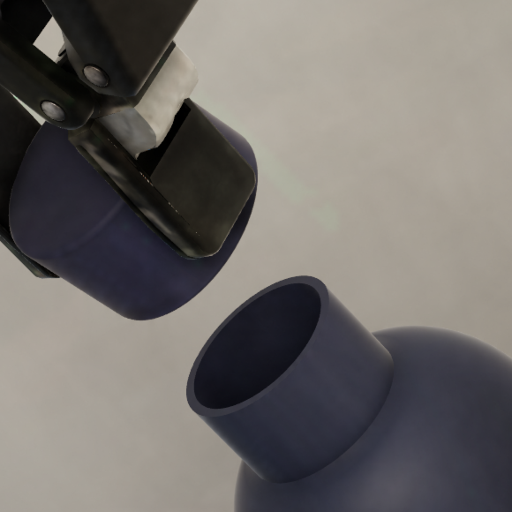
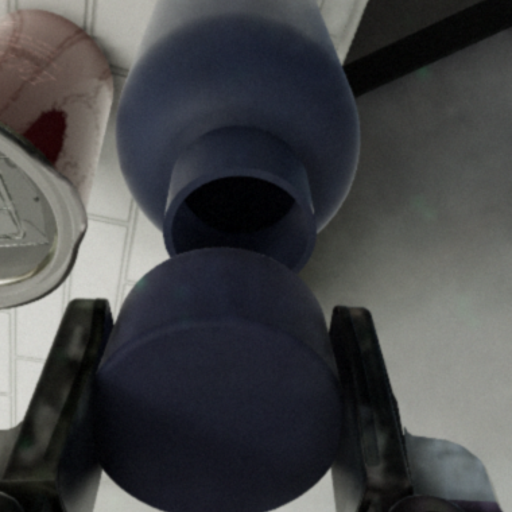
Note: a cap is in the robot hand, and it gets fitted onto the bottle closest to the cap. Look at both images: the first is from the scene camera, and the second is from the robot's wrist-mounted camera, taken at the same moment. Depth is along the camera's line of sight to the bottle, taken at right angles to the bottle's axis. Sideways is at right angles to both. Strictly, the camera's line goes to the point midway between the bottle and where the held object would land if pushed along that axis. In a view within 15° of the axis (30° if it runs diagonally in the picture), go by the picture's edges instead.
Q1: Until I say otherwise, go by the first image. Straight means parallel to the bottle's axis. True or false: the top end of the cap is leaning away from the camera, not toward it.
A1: False
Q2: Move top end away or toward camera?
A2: away
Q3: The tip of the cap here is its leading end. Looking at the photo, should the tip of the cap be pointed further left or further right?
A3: It should be pointed further left.
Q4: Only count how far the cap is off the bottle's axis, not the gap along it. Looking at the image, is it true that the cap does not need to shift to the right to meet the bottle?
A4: Yes
